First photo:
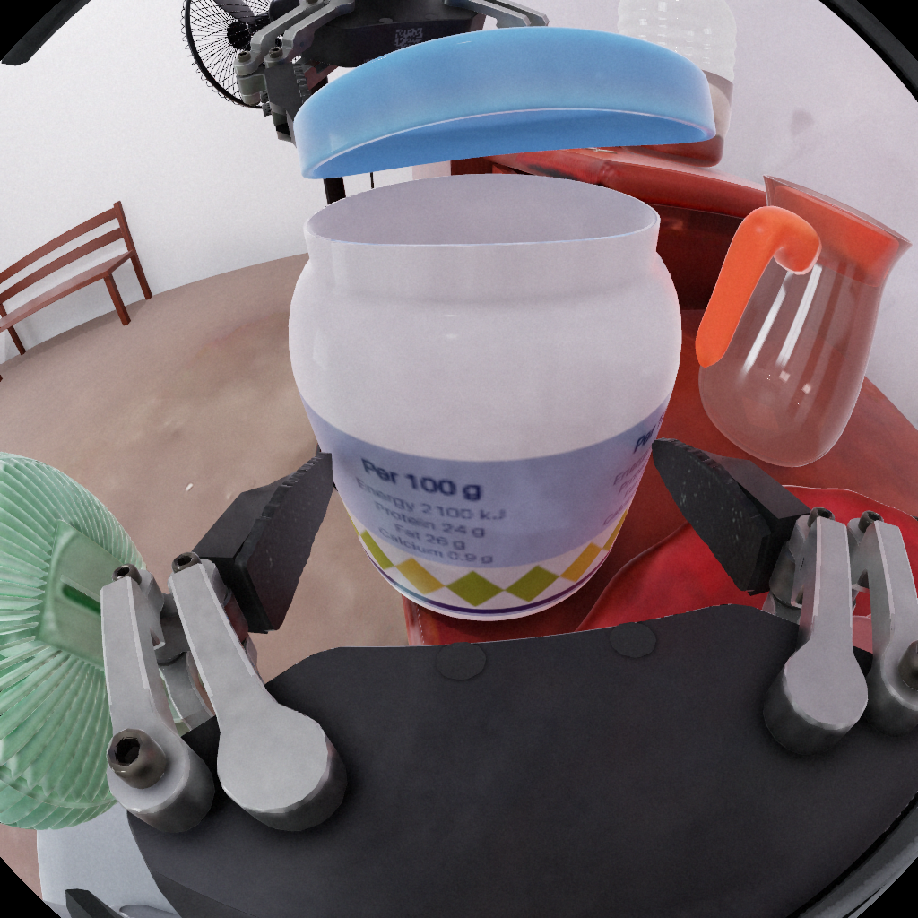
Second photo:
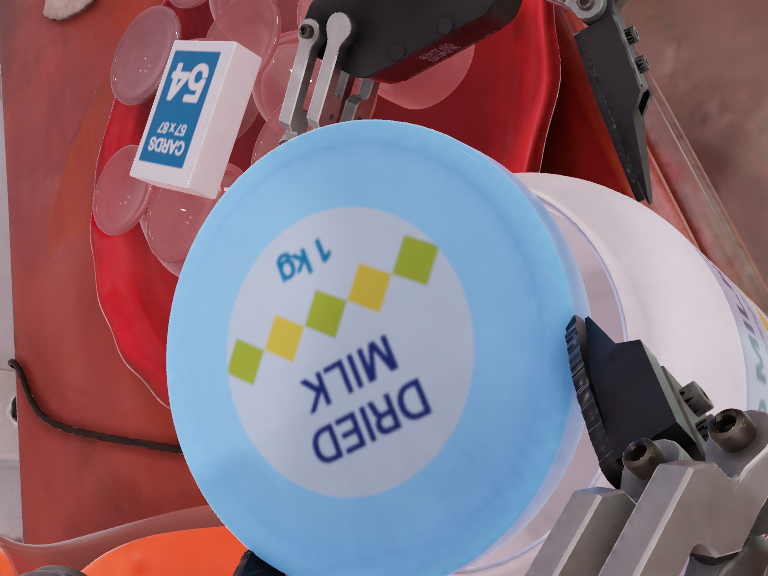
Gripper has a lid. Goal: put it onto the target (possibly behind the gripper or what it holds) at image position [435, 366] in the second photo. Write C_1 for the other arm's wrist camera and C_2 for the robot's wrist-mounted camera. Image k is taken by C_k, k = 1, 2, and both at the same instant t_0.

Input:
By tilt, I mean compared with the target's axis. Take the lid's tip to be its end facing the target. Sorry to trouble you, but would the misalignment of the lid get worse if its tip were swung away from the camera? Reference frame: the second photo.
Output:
Yes

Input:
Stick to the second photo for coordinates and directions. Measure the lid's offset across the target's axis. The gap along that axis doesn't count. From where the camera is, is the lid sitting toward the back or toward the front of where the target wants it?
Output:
back

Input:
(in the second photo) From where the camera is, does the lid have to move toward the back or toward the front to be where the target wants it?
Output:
front

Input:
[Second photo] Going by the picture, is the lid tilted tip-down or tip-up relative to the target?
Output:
tip-up

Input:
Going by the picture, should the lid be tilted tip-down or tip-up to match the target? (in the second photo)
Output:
tip-down

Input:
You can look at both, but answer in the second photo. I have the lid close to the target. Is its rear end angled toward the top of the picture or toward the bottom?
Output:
Bottom
